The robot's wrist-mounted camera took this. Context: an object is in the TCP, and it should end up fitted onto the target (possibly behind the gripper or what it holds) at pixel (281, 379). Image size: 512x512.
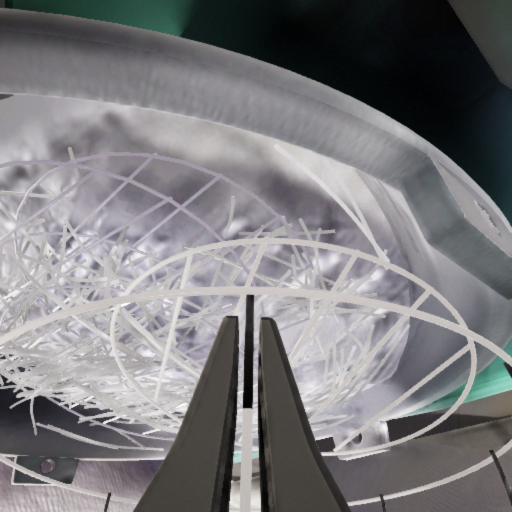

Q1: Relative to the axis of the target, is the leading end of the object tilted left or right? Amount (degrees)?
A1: 7° left
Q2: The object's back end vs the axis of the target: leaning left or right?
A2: right
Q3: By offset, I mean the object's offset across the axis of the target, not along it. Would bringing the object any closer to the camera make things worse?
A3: No
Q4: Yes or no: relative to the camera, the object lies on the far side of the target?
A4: Yes
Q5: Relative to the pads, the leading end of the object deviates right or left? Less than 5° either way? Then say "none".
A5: none
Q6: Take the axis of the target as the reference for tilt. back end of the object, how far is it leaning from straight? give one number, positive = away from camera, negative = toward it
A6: +4°
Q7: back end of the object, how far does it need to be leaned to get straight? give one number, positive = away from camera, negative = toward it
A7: -4°
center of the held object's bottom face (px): (243, 448)
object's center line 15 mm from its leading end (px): (242, 483)
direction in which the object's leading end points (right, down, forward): [0.01, -0.71, 0.71]
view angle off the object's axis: 72°
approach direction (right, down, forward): [0.13, -0.65, 0.75]
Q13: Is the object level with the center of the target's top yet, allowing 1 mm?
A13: no
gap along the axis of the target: 33.0 mm
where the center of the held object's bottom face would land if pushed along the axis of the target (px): (253, 387)
